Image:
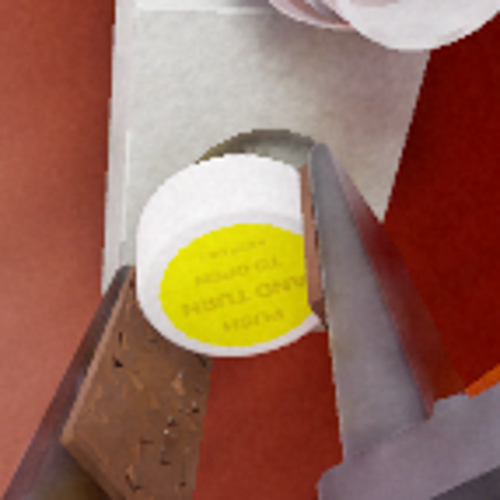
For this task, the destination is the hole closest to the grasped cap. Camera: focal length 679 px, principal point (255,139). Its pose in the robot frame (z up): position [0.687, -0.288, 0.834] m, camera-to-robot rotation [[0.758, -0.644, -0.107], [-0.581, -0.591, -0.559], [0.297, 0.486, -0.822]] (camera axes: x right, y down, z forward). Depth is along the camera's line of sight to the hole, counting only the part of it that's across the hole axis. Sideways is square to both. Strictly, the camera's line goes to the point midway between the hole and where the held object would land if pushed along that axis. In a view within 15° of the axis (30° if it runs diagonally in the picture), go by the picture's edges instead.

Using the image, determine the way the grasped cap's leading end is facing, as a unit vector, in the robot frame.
[0.15, -0.08, -0.99]
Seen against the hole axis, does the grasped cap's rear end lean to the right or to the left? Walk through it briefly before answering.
Leading end at (234,234)
10 mm back along its center line: (240,269)
If it were straight, that would be at (249,267)
The difference has a component of 9.1 px to the left
At about 5.46 px/mm, that's 9.1 / 5.46 = 1.7 mm
Its rear end leans asin(1.7 / 10) = 10° that way, so its leading end points to the right
So: left
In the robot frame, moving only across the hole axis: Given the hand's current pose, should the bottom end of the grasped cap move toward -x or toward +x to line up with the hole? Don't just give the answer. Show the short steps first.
Move to the right ≈ 6.9 mm, along [0.96, -0.30, 0.00]
Move further from the camera ≈ 10.6 mm, along [-0.30, -0.96, 0.00]
x: 6.9 × 0.96 + 10.6 × -0.3 = 3.4 mm
So: +x
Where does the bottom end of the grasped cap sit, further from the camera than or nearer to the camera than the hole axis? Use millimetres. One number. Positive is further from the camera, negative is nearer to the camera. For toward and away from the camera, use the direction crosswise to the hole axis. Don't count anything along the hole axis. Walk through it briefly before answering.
Leading end at (234,234), hole at (257,206)
Gap along the axis ≈ 17.4 mm
Pushed straight in, it lands at (212,186)
Its miss has a component of 37.6 px nearer to the camera
Scale that way ≈ 3.55 px/mm
Offset = 37.6 / 3.55 = 10.6 mm
So: -10.6
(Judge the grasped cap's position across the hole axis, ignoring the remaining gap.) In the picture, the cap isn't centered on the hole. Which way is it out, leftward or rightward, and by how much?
Leftward, 6.9 mm
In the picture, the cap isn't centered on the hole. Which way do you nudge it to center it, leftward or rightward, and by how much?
Rightward, 6.9 mm
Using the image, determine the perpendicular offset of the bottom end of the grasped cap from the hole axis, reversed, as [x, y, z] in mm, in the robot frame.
[3.4, -12.2, 0.0]
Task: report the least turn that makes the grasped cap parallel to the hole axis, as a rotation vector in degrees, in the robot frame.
[5, 9, 0]
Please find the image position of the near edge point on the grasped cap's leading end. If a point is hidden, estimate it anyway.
(198,162)
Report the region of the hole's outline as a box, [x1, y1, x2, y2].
[170, 129, 338, 275]
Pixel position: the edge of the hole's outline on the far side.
(284,263)
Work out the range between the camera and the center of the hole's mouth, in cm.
15.5 cm
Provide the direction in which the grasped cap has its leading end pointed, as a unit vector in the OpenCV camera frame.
[-0.13, -0.53, 0.84]
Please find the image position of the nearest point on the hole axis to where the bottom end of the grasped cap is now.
(282,254)
